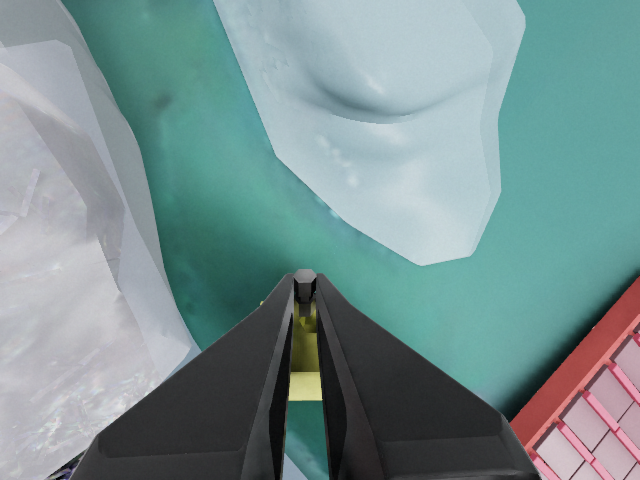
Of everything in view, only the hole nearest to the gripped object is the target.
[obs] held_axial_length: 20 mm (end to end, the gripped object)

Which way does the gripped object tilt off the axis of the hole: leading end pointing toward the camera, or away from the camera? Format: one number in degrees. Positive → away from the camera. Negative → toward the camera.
-8
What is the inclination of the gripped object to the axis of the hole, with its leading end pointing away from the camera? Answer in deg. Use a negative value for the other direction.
-8
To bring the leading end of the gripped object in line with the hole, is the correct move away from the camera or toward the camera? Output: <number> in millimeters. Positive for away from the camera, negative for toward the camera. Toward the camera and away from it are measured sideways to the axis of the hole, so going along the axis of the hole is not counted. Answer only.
-3
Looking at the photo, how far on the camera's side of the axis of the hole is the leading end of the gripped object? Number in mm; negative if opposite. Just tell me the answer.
-3
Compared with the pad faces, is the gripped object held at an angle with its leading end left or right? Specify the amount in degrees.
0 deg
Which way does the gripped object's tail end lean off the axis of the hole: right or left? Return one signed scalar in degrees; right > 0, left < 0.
-5
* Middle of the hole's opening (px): [313, 320]
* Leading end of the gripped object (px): [304, 310]
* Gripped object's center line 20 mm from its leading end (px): [304, 274]
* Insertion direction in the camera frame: [-0.11, 0.78, 0.62]
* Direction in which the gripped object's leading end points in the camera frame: [-0.04, 0.86, 0.51]
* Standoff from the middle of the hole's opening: 3 mm
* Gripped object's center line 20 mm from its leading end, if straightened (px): [308, 279]
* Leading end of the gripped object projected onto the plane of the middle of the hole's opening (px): [304, 314]
